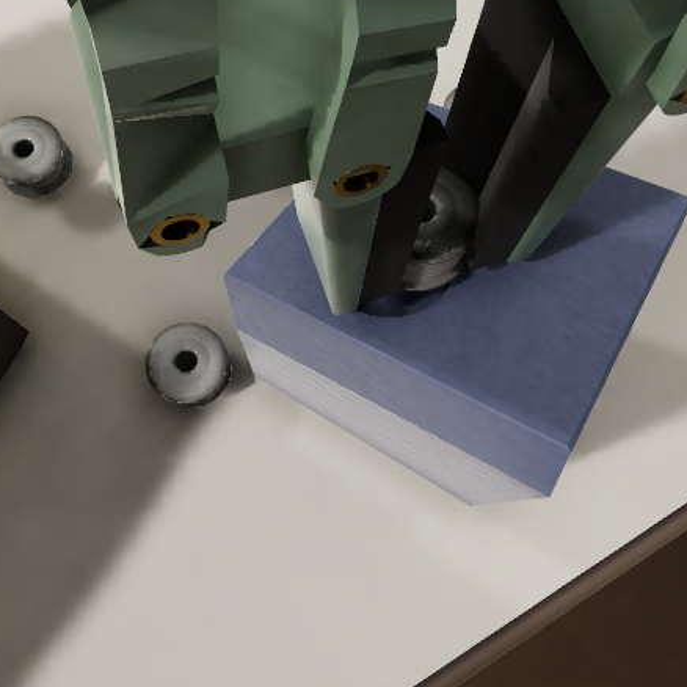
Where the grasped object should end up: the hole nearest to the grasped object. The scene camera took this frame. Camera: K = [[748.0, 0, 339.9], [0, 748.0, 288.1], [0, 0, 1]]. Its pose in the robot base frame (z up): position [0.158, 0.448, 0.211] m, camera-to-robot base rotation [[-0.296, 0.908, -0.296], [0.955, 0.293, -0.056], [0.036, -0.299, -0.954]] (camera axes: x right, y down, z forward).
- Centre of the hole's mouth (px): (388, 264)
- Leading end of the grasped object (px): (412, 241)
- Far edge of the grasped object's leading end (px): (415, 193)
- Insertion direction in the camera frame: [0.03, 0.61, 0.79]
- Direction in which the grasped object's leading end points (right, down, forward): [-0.02, 0.45, 0.89]
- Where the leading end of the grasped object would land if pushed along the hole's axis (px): (411, 256)
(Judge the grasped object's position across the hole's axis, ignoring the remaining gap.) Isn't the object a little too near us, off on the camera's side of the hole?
No
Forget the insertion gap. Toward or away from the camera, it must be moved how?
Toward the camera
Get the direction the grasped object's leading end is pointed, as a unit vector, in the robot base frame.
[0.15, 0.06, -0.99]
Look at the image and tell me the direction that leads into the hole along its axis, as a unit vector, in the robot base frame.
[0.31, 0.16, -0.93]
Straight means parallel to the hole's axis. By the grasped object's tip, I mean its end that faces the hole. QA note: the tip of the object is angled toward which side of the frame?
Left
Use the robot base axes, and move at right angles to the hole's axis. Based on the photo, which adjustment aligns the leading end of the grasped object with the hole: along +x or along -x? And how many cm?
+x, 0.31 cm
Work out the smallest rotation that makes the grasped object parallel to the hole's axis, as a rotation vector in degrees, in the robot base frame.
[6, -10, 0]
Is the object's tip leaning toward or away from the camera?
It's leaning away from the camera.
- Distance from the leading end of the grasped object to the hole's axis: 0.50 cm
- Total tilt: 12°
